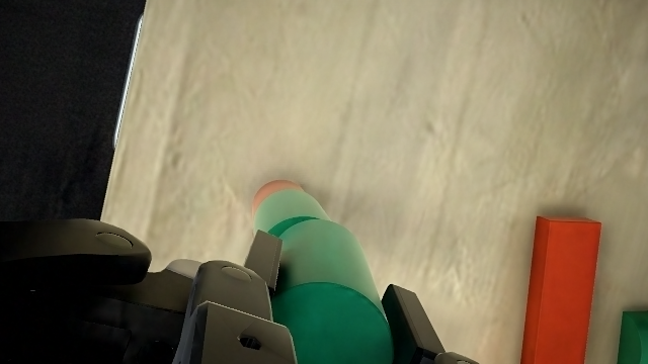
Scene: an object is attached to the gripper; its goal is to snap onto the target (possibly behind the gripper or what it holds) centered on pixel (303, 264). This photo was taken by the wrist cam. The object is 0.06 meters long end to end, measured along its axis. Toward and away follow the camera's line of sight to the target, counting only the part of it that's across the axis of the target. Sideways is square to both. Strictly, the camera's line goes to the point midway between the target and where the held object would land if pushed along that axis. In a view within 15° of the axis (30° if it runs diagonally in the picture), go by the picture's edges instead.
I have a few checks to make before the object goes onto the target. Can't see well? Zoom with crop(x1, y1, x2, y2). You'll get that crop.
crop(200, 154, 410, 364)
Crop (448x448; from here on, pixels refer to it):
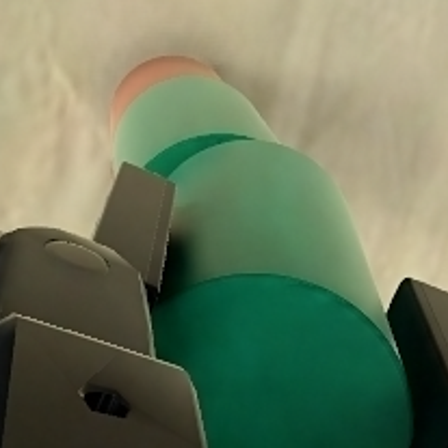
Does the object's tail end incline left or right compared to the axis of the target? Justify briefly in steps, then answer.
Leading end at (249, 240)
50 mm back along its center line: (253, 386)
If it were straight, that would be at (309, 381)
The difference has a component of 53.9 px left
At about 10.12 px/mm, that's 53.9 / 10.12 = 5.3 mm
Its tail end leans asin(5.3 / 50) = 6° that way, so its leading end points right
=> Left
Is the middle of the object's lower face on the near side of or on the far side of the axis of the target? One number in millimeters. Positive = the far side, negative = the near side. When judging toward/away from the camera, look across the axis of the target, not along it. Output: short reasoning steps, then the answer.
Leading end at (249, 240), target at (219, 236)
Gap along the axis ≈ 1.8 mm
Pushed straight on, it lands at (247, 237)
Its miss has a component of 11.4 px to the far side
Scale that way ≈ 6.77 px/mm
Offset = 11.4 / 6.77 = 1.7 mm
=> 1.7
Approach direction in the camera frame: [-0.13, -0.13, 0.98]
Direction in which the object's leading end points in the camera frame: [-0.02, -0.14, 0.99]
